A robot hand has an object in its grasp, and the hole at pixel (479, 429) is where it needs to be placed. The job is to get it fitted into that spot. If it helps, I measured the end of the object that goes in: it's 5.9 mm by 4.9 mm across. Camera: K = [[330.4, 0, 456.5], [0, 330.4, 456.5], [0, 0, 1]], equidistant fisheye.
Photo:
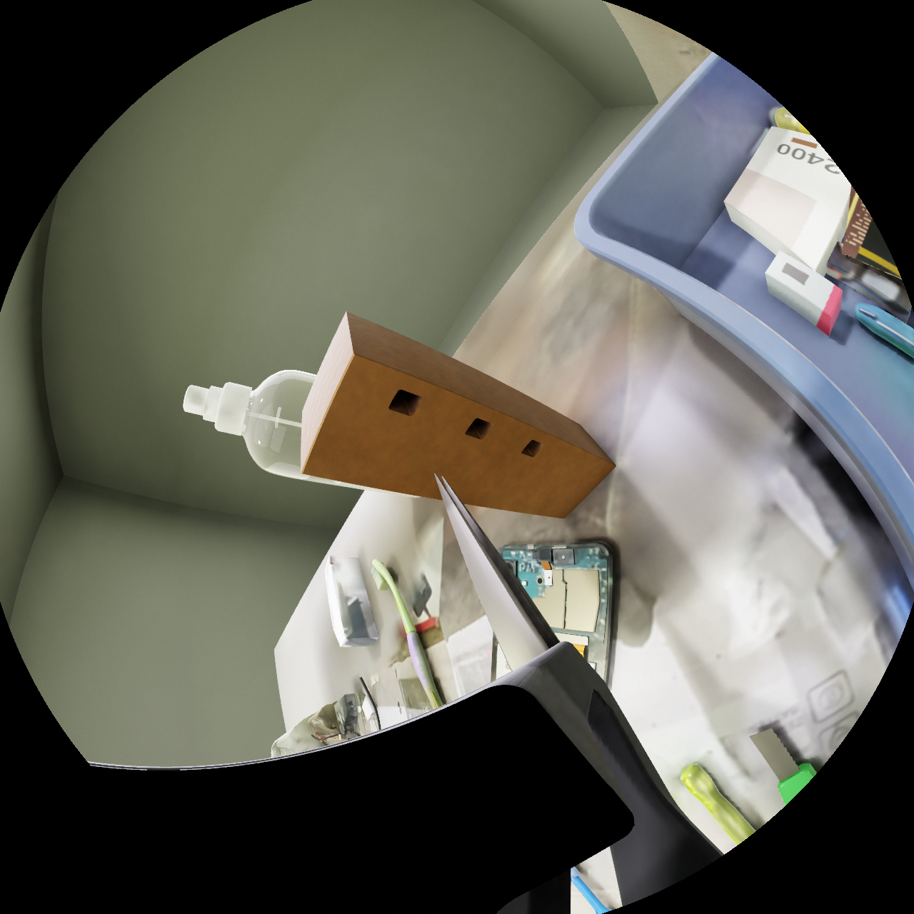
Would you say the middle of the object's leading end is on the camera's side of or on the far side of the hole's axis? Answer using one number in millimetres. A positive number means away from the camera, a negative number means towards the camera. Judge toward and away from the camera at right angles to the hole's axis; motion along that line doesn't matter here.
4
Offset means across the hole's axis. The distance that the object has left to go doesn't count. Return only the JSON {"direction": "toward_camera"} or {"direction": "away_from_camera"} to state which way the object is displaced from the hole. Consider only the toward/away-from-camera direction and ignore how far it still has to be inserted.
{"direction": "away_from_camera"}
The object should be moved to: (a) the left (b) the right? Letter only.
b
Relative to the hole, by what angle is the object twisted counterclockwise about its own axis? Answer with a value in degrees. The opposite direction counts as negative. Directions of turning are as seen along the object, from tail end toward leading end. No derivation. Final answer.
-10
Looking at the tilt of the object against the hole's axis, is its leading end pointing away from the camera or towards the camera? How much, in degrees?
1° away
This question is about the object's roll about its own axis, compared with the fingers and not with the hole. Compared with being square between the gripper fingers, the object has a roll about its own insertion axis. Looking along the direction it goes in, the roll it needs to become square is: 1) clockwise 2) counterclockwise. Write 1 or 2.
1
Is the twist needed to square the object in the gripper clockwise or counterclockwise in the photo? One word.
clockwise
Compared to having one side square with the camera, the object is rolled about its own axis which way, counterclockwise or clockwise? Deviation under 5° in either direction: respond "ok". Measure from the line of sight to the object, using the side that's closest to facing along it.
counterclockwise
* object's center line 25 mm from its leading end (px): [474, 543]
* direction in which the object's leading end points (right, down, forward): [-0.38, -0.63, 0.68]
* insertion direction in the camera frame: [-0.33, -0.66, 0.67]
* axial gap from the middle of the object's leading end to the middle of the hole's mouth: 5 mm
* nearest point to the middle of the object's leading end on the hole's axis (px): [486, 440]
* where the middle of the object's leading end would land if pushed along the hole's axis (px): [433, 463]
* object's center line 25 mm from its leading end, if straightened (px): [469, 547]
